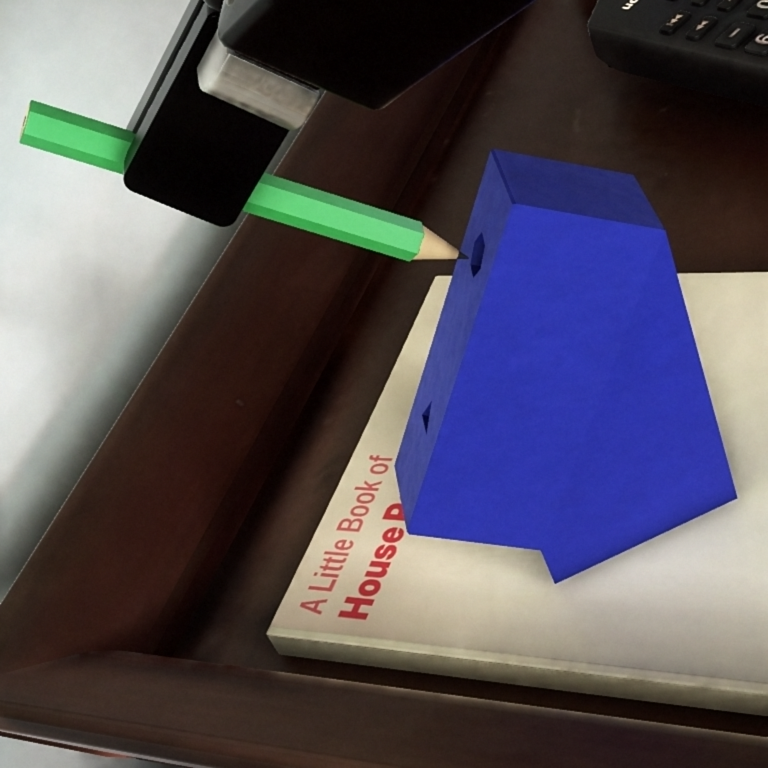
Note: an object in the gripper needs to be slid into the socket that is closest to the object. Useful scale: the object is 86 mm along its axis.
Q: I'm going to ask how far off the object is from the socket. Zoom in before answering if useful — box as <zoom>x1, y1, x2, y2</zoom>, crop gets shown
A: <zoom>350, 150, 570, 370</zoom>
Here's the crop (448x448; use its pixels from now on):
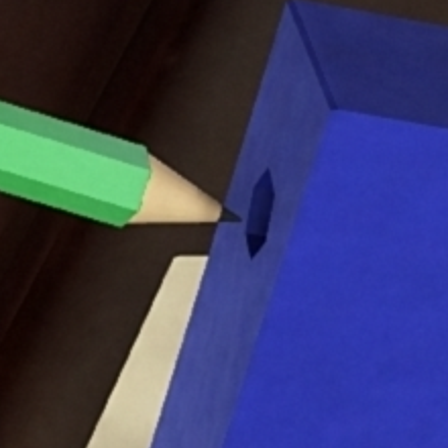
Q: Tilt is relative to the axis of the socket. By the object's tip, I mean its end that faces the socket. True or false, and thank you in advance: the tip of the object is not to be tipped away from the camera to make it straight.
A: True
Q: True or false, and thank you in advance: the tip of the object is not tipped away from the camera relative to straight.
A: False
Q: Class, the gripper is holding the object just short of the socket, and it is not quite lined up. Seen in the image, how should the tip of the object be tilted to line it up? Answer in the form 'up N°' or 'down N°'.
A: up 7°
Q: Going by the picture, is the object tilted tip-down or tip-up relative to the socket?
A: tip-down
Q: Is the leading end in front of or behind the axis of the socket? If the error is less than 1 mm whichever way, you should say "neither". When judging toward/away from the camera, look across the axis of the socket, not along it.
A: behind
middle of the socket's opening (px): [259, 213]
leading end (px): [241, 220]
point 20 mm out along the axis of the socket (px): [54, 179]
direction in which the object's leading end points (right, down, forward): [0.91, 0.25, 0.33]
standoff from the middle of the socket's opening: 1.3 mm
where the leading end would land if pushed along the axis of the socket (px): [253, 222]
